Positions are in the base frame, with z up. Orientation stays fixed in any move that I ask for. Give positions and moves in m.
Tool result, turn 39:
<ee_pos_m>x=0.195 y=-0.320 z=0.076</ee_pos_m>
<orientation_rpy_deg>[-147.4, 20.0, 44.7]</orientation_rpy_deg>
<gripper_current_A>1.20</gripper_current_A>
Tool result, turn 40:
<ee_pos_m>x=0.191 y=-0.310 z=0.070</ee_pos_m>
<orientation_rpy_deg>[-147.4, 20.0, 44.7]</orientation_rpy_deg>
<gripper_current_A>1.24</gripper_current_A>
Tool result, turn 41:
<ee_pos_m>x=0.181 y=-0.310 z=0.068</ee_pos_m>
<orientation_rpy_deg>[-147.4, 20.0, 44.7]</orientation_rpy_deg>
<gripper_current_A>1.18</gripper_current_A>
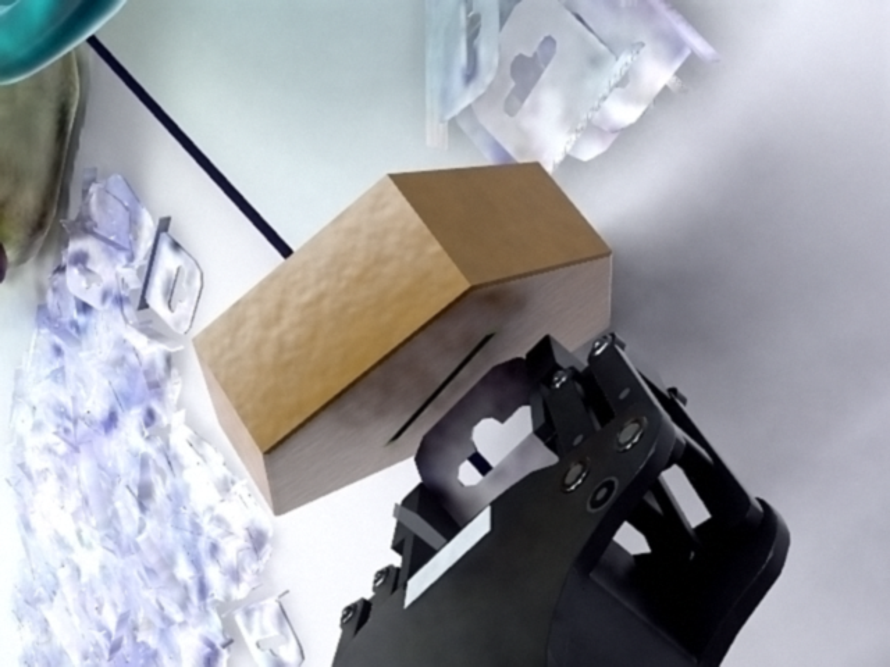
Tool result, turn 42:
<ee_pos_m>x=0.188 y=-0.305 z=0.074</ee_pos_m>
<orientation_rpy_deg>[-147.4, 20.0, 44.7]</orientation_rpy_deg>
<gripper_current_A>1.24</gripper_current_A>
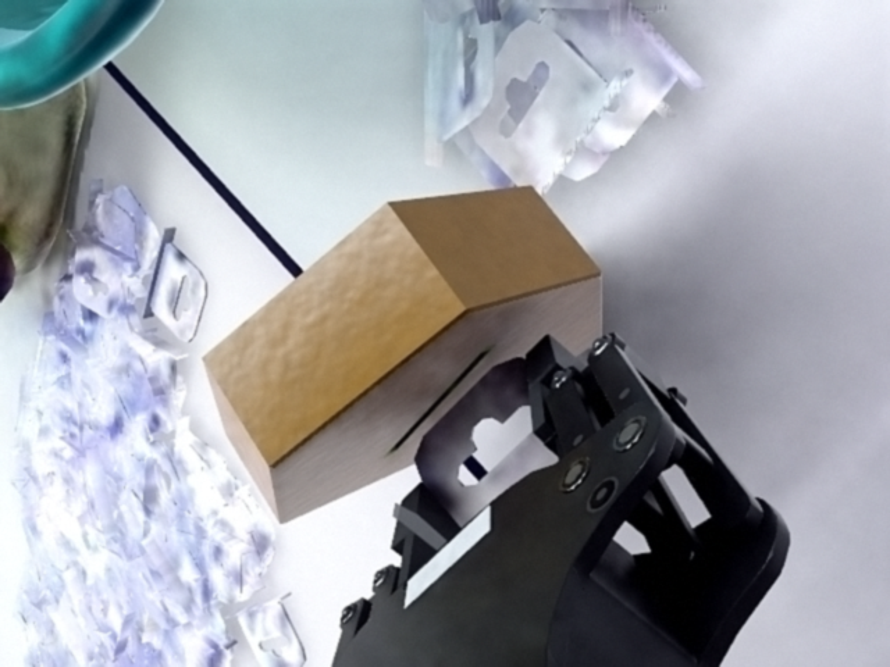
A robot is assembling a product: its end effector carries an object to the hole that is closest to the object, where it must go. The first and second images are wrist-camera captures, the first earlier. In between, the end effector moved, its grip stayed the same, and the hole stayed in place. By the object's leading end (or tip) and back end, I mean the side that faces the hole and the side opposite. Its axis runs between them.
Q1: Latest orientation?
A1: [-147.4, 20.0, 44.7]

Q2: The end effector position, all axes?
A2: x=0.188 y=-0.305 z=0.074
